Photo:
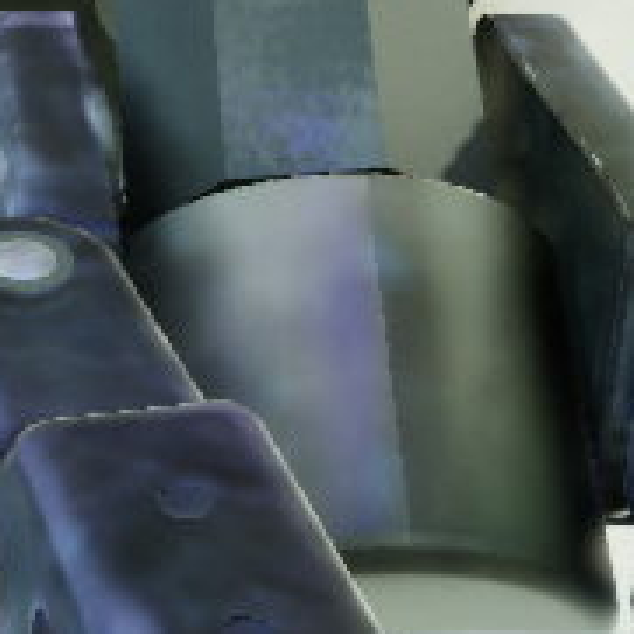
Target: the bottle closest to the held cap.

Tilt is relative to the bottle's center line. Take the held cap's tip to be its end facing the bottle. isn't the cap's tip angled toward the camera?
no
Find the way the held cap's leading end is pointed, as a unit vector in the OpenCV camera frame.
[0.01, -0.81, 0.58]
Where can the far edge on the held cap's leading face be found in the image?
x=329, y=392
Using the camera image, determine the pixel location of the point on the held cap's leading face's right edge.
x=558, y=271
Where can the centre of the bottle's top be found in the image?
x=312, y=252
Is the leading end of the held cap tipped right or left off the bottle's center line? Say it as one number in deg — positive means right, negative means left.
-1
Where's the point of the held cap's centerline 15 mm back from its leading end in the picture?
x=342, y=495
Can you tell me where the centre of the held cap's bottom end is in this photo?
x=319, y=291
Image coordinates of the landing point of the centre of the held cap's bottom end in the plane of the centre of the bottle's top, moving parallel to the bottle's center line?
x=315, y=254
